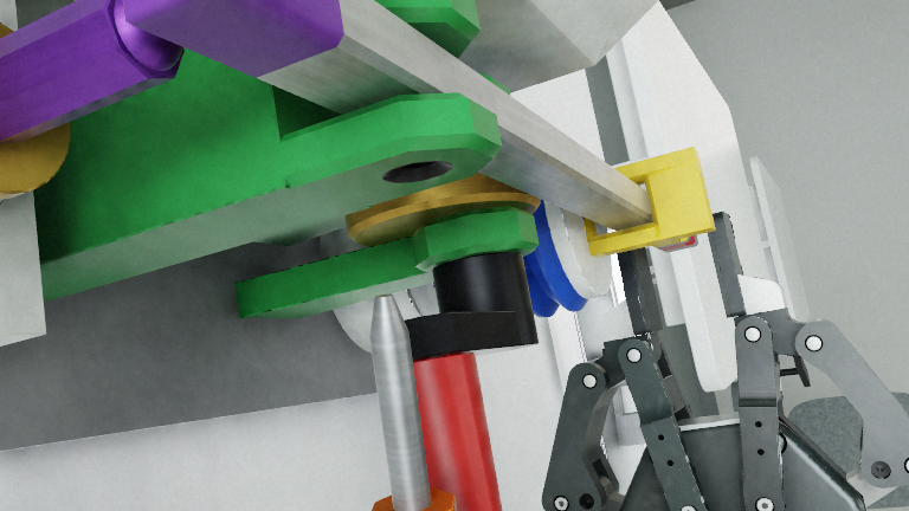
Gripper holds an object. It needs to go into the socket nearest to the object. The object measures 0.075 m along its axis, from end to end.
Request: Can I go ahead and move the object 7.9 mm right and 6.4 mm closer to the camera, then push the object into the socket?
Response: Not yet. Swing the object's tail end 15 deg closer to the camera, pivoting on its leading end. Then make that move, and slide it straight in.

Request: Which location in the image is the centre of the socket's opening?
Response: [417, 172]

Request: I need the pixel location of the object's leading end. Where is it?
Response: [383, 295]

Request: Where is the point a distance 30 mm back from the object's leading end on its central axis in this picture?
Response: [409, 486]

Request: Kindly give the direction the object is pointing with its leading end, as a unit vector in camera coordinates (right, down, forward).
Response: [-0.13, -0.99, -0.10]

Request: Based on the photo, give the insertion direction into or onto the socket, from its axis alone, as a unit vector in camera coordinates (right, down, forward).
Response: [-0.17, -0.97, 0.16]

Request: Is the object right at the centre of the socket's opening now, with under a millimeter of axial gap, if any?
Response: No

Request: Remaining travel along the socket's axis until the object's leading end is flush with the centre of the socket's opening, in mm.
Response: 16.5 mm

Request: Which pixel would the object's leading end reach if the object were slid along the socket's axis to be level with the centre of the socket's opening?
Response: [367, 191]

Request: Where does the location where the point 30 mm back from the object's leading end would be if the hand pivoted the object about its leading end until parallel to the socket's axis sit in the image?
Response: [415, 498]
